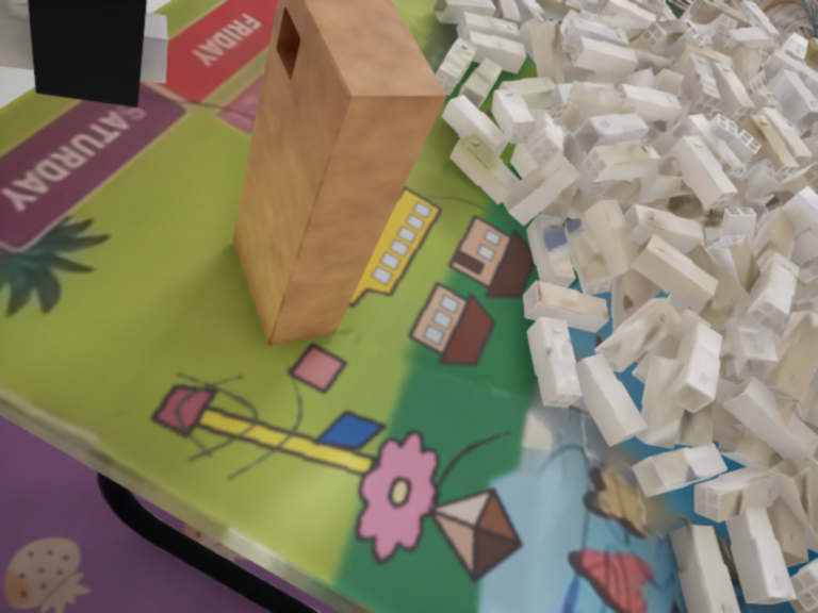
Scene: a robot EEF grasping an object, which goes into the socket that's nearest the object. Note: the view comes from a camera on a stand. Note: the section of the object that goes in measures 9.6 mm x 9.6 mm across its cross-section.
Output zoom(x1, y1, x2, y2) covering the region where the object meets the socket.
zoom(0, 0, 410, 410)
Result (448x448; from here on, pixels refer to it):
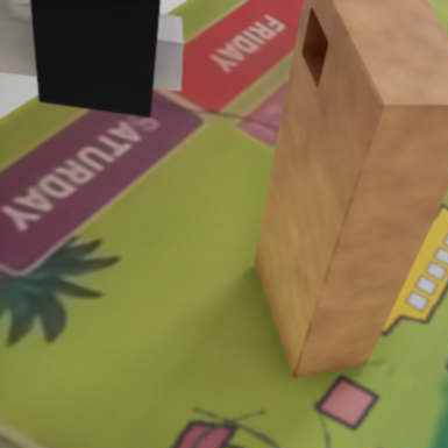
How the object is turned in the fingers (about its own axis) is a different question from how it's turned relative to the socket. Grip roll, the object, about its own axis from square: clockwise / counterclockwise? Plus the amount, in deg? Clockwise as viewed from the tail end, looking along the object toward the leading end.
7° counterclockwise
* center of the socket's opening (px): (314, 48)
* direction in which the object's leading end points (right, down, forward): [0.92, 0.00, 0.39]
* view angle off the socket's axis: 70°
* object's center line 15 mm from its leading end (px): (79, 39)
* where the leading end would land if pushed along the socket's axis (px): (320, 58)
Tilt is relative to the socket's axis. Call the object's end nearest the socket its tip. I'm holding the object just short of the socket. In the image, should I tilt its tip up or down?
Up
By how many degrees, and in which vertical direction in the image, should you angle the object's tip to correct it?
7° up
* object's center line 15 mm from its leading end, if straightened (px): (81, 52)
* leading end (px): (181, 54)
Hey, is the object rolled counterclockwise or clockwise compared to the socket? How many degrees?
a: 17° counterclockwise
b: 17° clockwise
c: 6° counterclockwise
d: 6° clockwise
c
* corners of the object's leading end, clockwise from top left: (181, 15), (183, 44), (181, 93), (179, 63)
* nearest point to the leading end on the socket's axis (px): (177, 43)
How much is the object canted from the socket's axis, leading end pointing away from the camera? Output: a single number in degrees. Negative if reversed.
-8
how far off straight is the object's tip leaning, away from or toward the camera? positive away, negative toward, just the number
-8°
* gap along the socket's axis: 24.2 mm
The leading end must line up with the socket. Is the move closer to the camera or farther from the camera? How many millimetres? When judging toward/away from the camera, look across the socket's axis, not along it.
2.7 mm farther
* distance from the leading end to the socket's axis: 3.2 mm
